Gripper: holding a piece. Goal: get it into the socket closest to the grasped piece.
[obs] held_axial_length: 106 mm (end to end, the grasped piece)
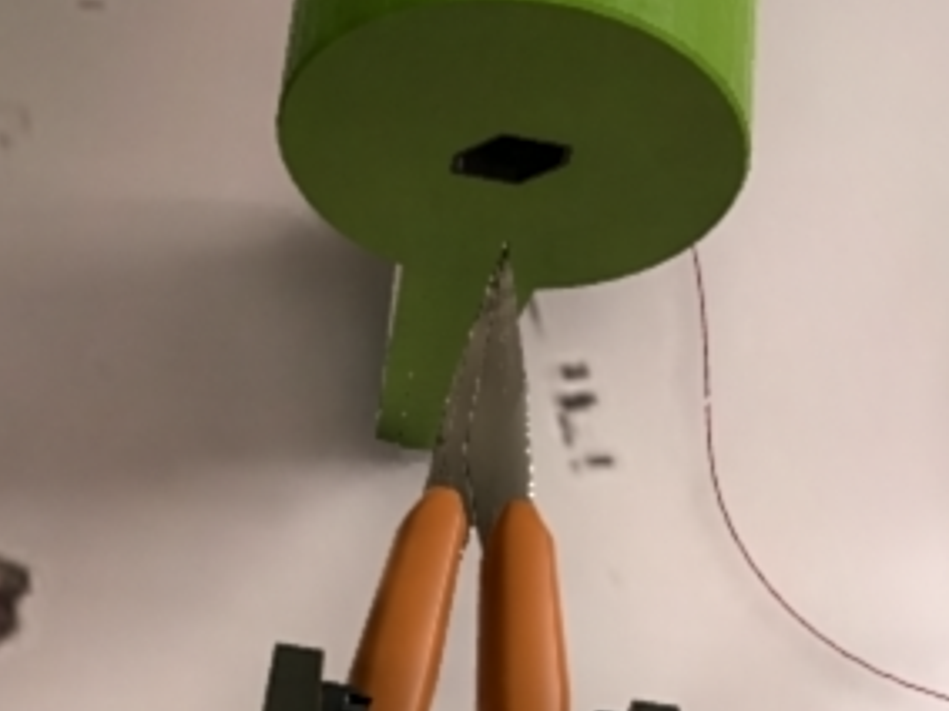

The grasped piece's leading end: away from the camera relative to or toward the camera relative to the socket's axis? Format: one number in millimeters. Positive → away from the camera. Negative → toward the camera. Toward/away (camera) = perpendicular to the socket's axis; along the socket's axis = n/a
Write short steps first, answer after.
Leading end at (504, 246), socket at (510, 159)
Gap along the axis ≈ 11.8 mm
Pushed straight in, it lands at (515, 138)
Its miss has a component of 21.6 px toward the camera
Scale that way ≈ 6.66 px/mm
Offset = 21.6 / 6.66 = 3.2 mm
Final answer: -3.2
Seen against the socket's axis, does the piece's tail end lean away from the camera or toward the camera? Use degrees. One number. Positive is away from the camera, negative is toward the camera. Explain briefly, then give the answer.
Leading end at (504, 246)
30 mm back along its center line: (473, 546)
If it were straight, that would be at (475, 543)
The difference has a component of 2.4 px away from the camera
At about 5.1 px/mm, that's 2.4 / 5.1 = 0.5 mm
Its tail end leans asin(0.5 / 30) = 1° that way, so its leading end points toward the camera
Final answer: 1
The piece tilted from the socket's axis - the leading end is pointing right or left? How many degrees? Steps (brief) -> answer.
Leading end at (504, 246)
30 mm back along its center line: (473, 546)
If it were straight, that would be at (475, 543)
The difference has a component of 1.4 px left
At about 11.62 px/mm, that's 1.4 / 11.62 = 0.1 mm
Its tail end leans asin(0.1 / 30) = 0° that way
Final answer: 0°
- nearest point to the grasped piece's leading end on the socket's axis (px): (500, 266)
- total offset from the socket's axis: 3.2 mm
